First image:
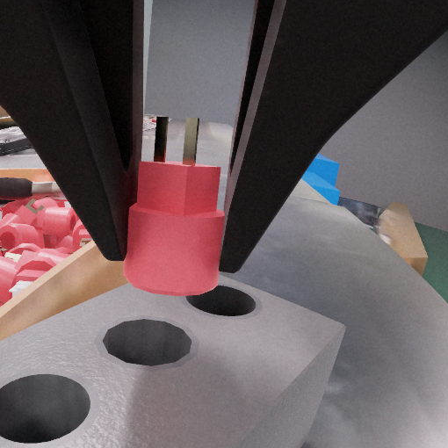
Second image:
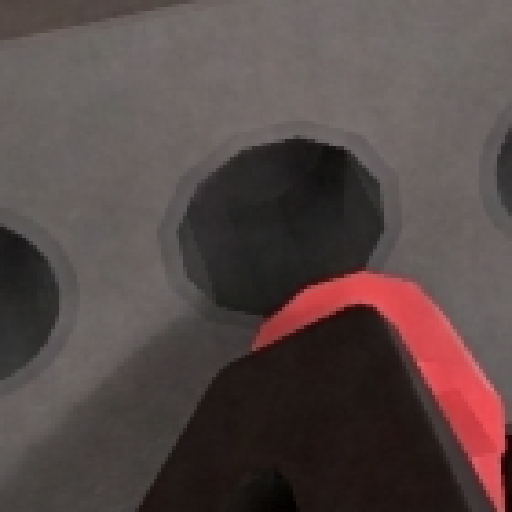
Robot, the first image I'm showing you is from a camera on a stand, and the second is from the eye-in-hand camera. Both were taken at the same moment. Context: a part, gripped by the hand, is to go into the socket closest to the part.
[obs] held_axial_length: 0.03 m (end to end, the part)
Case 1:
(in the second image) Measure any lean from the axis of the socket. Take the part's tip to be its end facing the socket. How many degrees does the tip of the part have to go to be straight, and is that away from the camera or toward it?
2.1°, toward the camera
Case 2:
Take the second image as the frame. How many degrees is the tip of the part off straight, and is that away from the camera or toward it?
2.1°, away from the camera
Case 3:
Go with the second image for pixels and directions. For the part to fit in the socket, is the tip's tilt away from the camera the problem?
Yes
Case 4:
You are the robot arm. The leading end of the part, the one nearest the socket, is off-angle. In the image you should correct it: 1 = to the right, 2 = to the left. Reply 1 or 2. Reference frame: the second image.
1
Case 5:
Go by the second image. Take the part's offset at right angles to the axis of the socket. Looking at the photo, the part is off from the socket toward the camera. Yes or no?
No
